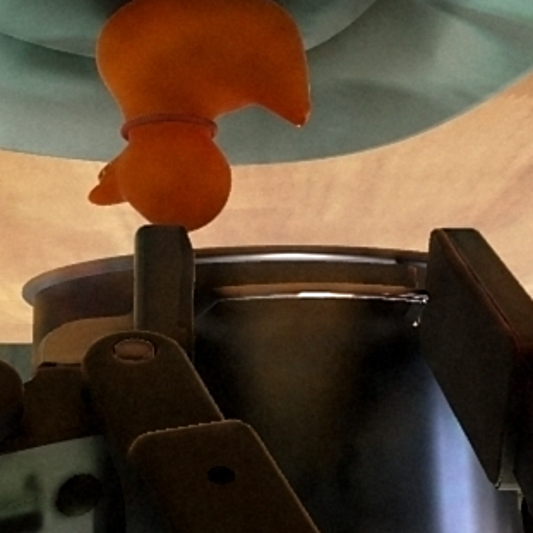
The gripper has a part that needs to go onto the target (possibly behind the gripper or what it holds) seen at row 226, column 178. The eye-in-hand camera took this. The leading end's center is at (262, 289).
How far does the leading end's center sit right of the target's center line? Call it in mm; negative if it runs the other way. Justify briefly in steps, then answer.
Leading end at (262, 289), target at (178, 226)
Gap along the axis ≈ 16.1 mm
Pushed straight on, it lands at (260, 211)
Its miss has a component of 81.9 px right
Scale that way ≈ 4.75 px/mm
Offset = 81.9 / 4.75 = 17.2 mm
Answer: 17.2
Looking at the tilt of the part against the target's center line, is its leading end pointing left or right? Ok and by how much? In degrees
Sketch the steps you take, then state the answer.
Leading end at (262, 289)
20 mm back along its center line: (266, 392)
If it were straight, that would be at (265, 392)
The difference has a component of 0.6 px right
At about 5.16 px/mm, that's 0.6 / 5.16 = 0.1 mm
Its back end leans asin(0.1 / 20) = 0° that way
Answer: 0°
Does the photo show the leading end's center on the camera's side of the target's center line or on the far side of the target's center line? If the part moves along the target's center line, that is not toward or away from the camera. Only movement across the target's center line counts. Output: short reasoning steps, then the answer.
Leading end at (262, 289), target at (178, 226)
Gap along the axis ≈ 16.1 mm
Pushed straight on, it lands at (260, 211)
Its miss has a component of 14.4 px towards the camera
Scale that way ≈ 1.1 px/mm
Offset = 14.4 / 1.1 = 13.1 mm
Answer: Camera's side
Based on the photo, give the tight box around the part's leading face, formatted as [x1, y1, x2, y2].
[21, 241, 511, 321]
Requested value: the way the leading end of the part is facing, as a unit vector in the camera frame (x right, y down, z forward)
[-0.01, -0.95, 0.30]
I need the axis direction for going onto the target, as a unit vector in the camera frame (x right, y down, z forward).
[0.00, -0.95, 0.31]
